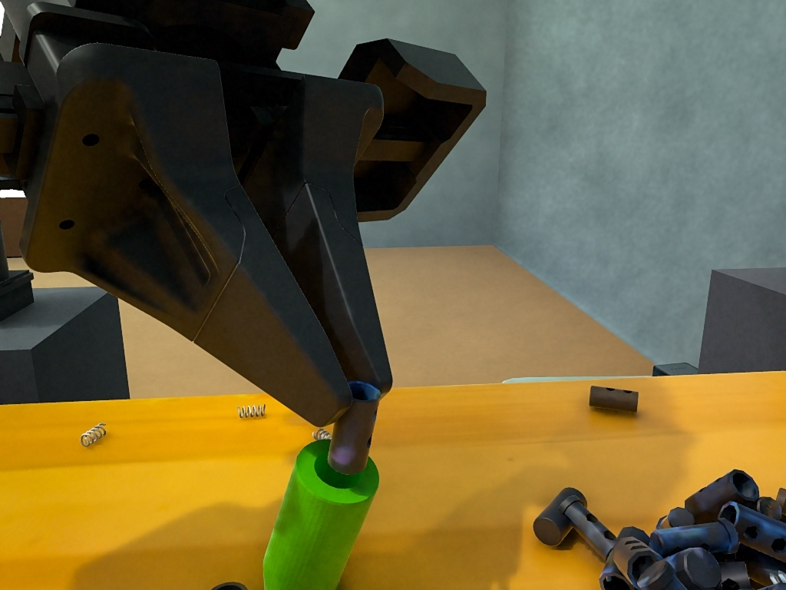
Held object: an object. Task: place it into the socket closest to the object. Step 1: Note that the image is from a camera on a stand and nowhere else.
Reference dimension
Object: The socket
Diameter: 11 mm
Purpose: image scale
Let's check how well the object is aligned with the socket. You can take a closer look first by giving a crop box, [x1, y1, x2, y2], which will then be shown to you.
[250, 370, 430, 550]
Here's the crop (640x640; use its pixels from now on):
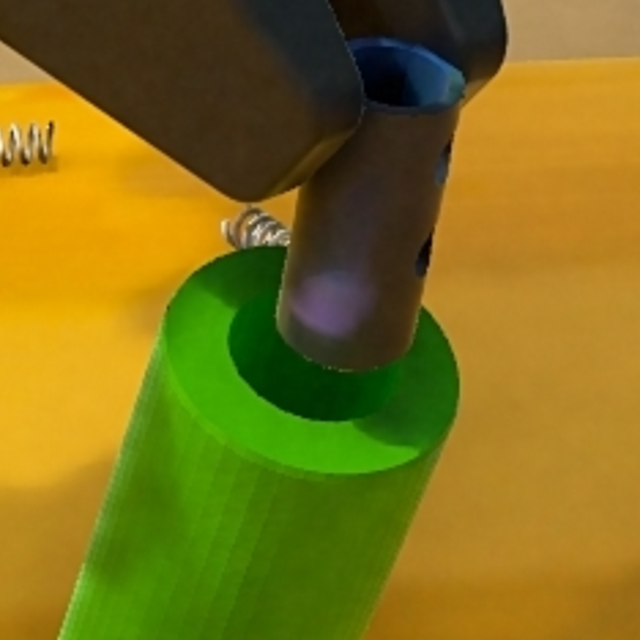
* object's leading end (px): (344, 330)
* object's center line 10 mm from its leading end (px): (371, 191)
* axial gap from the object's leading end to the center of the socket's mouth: 3.8 mm
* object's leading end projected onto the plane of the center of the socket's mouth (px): (327, 375)

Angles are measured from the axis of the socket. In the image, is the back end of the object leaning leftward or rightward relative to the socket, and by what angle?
Leftward, 8°

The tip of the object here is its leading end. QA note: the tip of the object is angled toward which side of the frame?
Right

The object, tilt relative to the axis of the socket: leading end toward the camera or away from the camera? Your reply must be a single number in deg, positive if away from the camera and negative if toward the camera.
-5

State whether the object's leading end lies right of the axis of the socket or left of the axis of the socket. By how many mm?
right, 1.2 mm

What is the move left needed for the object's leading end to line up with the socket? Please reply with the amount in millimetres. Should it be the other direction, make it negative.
+1.2

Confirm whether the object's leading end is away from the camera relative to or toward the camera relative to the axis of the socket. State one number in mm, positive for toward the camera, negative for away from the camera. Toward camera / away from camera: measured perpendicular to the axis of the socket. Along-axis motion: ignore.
+1.4

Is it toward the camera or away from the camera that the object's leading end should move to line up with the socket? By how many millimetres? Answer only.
away, 1.4 mm
